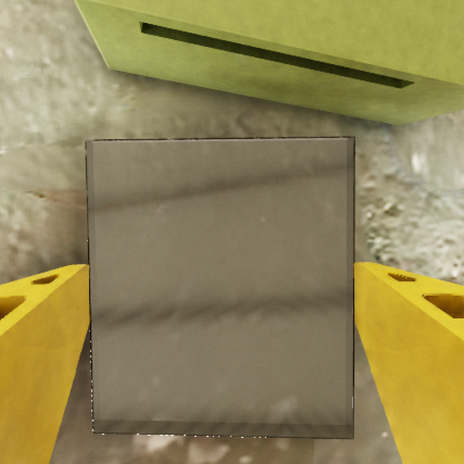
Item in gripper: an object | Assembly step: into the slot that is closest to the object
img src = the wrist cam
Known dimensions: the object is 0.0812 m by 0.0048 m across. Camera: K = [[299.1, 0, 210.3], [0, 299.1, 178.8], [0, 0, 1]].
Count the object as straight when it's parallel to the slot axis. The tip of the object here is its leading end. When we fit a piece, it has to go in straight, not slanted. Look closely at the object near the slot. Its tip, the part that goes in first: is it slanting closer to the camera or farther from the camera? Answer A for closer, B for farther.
A
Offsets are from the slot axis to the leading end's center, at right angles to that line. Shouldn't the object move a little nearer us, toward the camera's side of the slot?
Yes
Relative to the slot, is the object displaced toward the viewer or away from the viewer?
Away from the viewer
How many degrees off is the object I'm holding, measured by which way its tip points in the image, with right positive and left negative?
-8.6°
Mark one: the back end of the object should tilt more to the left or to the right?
left
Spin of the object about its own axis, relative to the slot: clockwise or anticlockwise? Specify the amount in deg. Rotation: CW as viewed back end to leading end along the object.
Anticlockwise, 8.9 deg
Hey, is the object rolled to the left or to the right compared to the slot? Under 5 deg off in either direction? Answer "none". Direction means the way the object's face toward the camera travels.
Left
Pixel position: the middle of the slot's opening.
(283, 58)
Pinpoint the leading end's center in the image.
(219, 138)
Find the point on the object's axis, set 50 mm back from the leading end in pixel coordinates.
(220, 299)
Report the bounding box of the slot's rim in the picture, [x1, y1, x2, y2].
[139, 21, 416, 88]
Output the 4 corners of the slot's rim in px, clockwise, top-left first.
(139, 21), (416, 82), (400, 88), (141, 32)
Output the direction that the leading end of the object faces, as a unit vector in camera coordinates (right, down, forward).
[-0.01, -1.00, -0.03]
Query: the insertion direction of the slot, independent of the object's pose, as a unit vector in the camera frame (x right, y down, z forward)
[0.14, -0.99, 0.03]
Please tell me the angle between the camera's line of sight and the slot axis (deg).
64.9 deg
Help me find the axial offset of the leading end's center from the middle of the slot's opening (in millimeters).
25.0 mm
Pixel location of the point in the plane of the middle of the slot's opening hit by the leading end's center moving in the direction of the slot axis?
(230, 59)
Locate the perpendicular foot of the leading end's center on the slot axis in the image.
(271, 142)
